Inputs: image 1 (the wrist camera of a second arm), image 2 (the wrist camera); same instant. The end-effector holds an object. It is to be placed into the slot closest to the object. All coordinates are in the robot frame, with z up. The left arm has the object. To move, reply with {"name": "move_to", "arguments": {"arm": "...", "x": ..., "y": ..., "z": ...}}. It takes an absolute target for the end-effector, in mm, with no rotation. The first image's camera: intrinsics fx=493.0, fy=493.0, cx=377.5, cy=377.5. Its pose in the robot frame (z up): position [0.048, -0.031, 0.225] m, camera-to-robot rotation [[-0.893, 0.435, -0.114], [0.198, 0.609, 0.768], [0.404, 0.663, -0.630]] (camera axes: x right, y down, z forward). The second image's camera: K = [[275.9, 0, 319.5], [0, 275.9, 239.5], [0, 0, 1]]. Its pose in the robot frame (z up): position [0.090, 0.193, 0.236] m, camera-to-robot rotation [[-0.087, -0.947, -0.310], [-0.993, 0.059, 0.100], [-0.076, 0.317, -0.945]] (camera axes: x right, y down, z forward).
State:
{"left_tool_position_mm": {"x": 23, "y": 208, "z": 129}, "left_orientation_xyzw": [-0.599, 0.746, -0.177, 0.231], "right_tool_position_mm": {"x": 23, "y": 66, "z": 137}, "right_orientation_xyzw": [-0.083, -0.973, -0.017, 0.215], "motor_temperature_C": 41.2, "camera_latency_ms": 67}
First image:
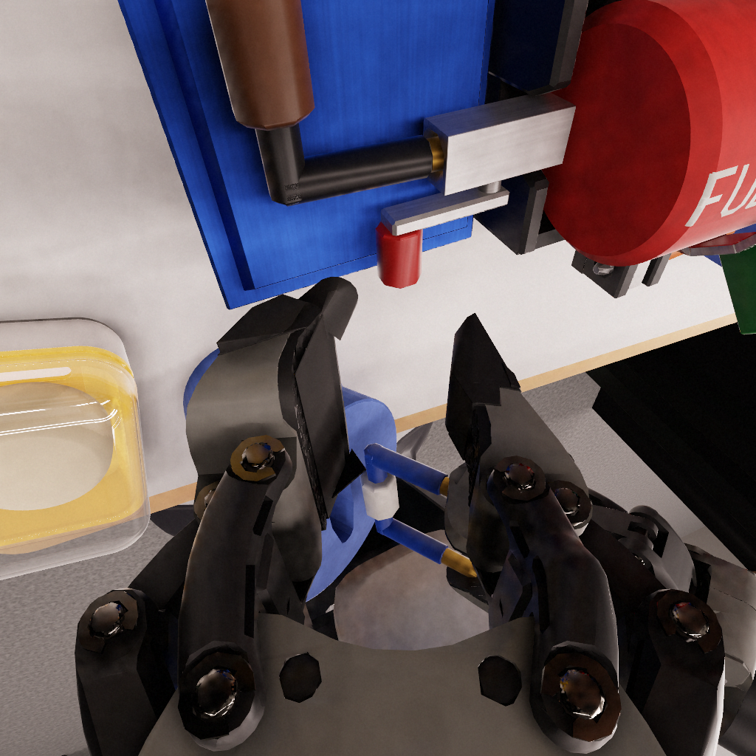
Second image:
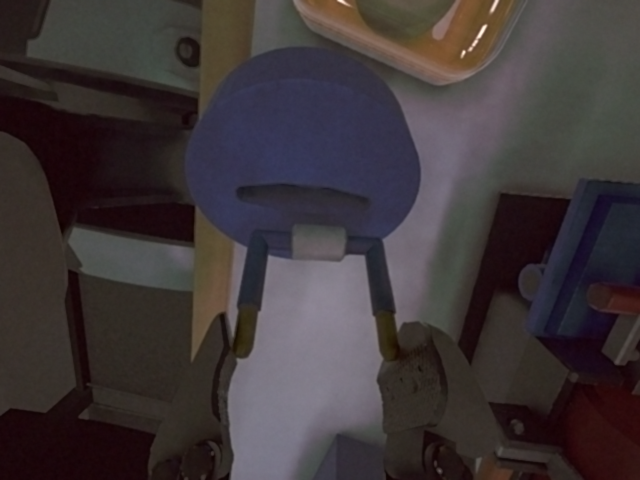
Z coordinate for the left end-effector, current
129
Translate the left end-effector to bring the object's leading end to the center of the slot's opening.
{"name": "move_to", "arguments": {"arm": "left", "x": 40, "y": 214, "z": 128}}
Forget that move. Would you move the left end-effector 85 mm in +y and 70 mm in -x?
{"name": "move_to", "arguments": {"arm": "left", "x": -47, "y": 293, "z": 129}}
